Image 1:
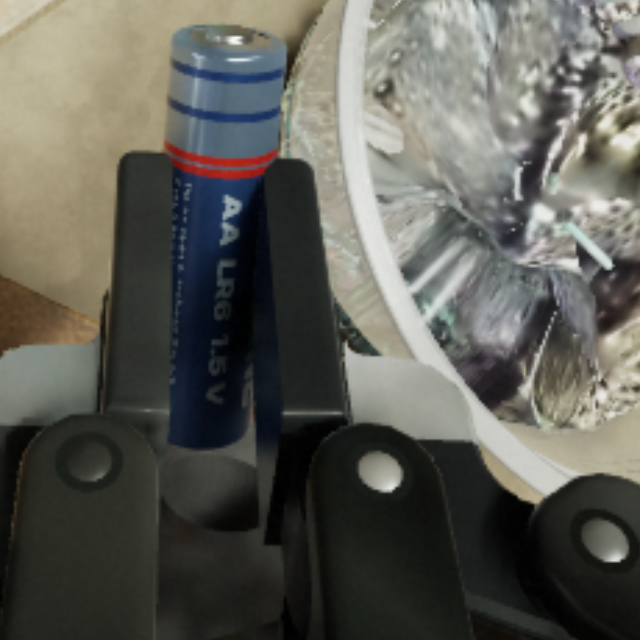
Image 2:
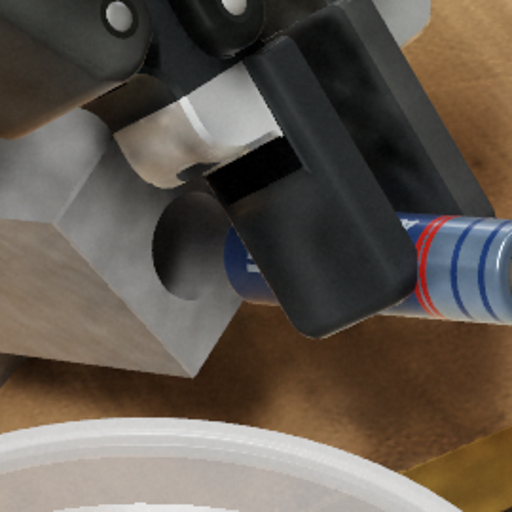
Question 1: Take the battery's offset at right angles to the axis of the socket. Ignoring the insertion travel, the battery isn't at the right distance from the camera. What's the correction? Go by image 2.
Bring it closer to the camera.

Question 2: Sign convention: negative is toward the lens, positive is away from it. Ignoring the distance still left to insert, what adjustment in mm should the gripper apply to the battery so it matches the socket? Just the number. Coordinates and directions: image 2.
-4.6

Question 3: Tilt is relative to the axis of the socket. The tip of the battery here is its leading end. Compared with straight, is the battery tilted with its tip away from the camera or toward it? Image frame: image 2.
It's tilted with its tip toward the camera.
